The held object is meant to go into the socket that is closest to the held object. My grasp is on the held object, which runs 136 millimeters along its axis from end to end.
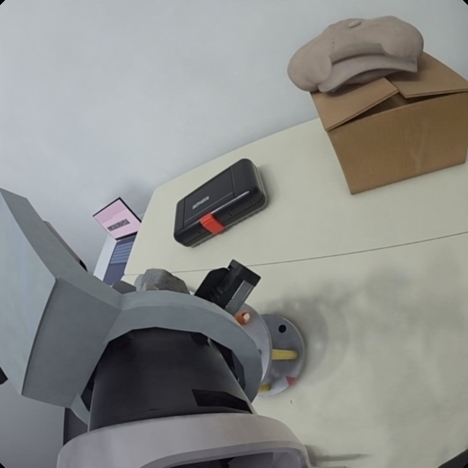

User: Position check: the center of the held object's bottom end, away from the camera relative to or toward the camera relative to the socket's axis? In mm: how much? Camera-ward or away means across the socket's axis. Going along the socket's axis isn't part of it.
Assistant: 2 mm away
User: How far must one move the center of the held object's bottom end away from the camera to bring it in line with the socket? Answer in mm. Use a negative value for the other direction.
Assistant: -2
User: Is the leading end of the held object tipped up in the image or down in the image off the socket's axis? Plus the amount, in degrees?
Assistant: 0°
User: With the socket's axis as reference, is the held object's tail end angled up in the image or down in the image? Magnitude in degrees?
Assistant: 0°
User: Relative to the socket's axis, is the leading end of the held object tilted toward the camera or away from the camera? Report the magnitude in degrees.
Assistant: 1° away
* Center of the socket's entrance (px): (244, 317)
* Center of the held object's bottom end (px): (241, 321)
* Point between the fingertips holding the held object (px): (152, 285)
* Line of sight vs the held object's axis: 35°
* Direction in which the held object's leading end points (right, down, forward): [0.57, 0.46, 0.68]
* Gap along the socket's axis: 1 mm
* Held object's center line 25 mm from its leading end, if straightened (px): (228, 317)
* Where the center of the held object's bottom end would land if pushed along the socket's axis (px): (242, 321)
